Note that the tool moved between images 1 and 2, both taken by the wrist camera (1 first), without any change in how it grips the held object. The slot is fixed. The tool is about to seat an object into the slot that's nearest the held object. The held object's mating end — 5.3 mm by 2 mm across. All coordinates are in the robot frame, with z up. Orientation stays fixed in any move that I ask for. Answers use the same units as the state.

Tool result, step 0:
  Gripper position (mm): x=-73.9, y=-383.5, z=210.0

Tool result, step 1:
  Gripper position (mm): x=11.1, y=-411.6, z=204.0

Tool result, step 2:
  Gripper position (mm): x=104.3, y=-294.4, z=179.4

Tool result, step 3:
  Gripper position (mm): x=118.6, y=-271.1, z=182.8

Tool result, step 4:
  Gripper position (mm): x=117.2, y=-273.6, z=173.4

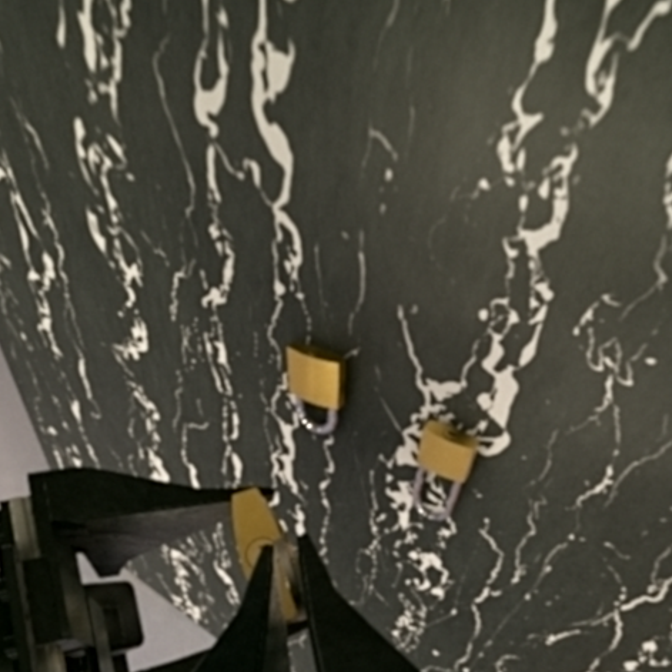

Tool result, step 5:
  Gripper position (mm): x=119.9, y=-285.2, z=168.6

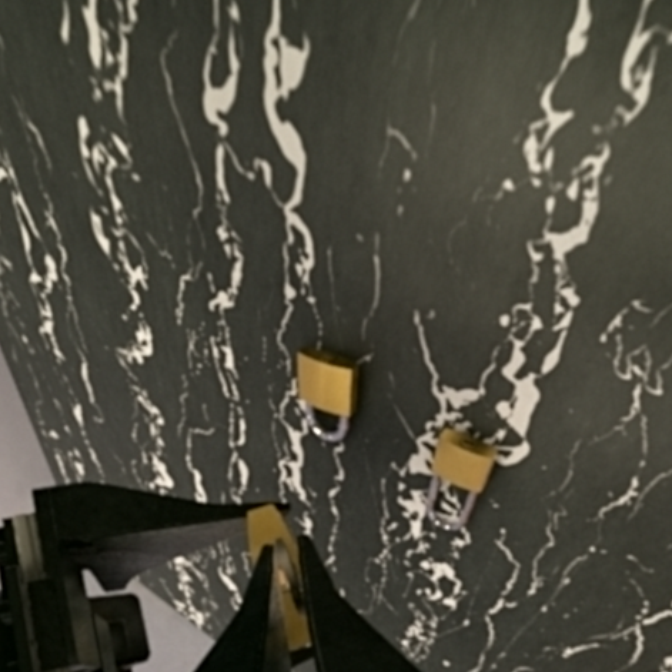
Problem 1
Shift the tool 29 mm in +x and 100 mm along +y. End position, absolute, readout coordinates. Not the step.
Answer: x=148.9, y=-185.2, z=168.6
